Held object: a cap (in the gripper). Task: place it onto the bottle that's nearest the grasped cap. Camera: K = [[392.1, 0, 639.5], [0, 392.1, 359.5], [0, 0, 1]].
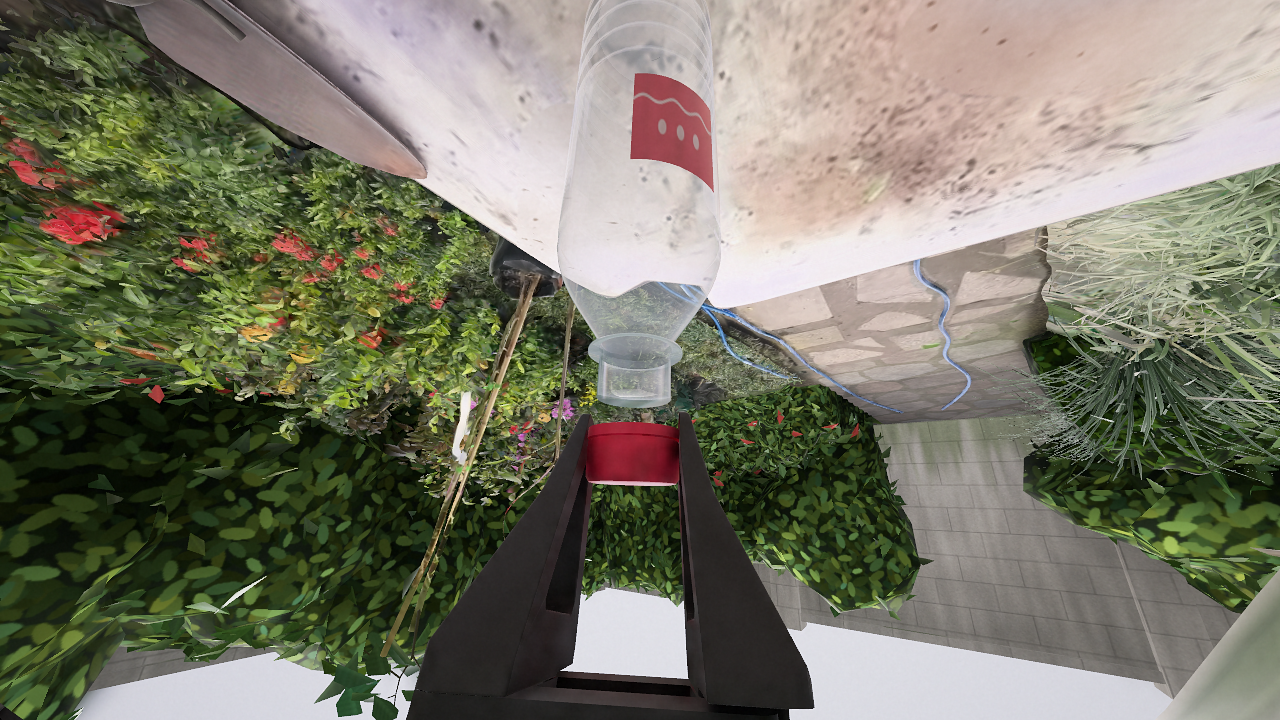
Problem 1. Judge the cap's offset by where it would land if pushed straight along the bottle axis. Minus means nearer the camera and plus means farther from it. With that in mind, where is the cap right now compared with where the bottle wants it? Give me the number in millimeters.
+9.4 mm

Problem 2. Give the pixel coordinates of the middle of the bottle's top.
(633, 399)

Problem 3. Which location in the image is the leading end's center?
(633, 430)

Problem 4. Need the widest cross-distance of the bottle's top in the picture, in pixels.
74 px

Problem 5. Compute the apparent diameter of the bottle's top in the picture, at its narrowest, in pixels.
19 px

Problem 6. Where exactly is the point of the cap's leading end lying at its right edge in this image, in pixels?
(679, 431)

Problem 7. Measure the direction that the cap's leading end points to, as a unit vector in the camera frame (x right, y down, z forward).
[0.03, -0.94, 0.33]

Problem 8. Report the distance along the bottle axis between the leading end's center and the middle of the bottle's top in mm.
8.8 mm

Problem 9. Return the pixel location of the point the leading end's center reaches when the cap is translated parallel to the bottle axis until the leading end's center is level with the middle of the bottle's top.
(634, 405)

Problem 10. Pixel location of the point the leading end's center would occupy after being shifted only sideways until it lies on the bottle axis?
(632, 425)
